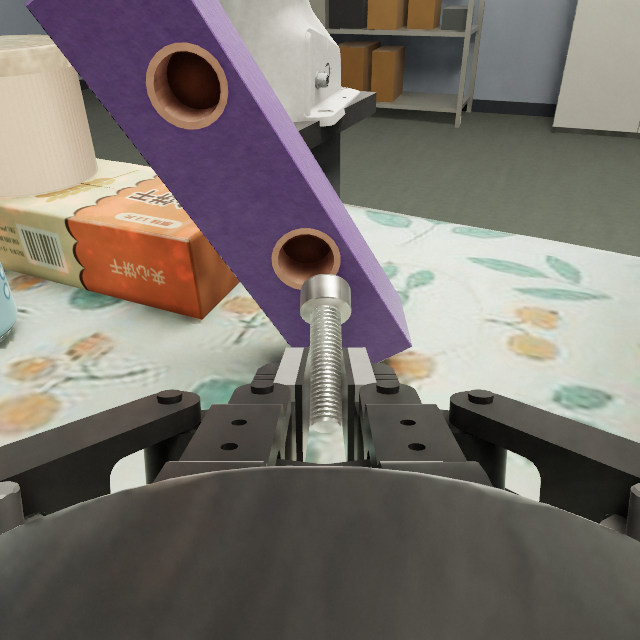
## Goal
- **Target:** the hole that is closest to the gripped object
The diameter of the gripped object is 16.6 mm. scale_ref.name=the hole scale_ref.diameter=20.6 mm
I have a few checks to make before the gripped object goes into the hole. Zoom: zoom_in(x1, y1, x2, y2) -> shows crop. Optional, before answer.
zoom_in(200, 180, 520, 500)
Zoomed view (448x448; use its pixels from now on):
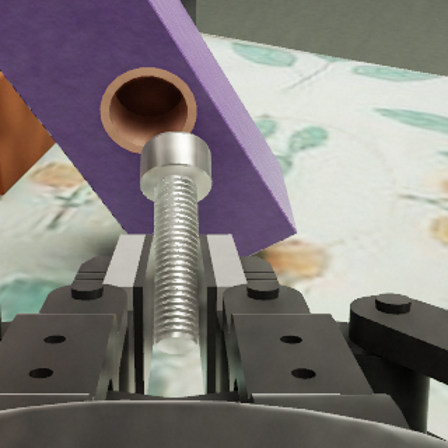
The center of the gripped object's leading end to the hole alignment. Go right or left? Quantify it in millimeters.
Left, 6.9 mm
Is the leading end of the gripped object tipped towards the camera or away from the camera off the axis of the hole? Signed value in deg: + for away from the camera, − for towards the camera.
-21
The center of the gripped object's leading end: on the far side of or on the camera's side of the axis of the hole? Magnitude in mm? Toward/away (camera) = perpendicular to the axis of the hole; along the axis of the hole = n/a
Camera's side, 0.3 mm
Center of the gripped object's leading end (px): (175, 152)
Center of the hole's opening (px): (148, 112)
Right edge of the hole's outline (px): (187, 112)
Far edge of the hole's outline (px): (148, 146)
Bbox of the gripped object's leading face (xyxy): [141, 129, 210, 174]
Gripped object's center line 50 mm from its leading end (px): (176, 343)
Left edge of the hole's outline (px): (109, 112)
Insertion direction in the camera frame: [-0.01, -0.54, 0.84]
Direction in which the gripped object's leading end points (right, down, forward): [0.00, -0.80, 0.60]
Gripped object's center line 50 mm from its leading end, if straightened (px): (179, 284)
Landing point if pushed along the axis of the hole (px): (174, 111)
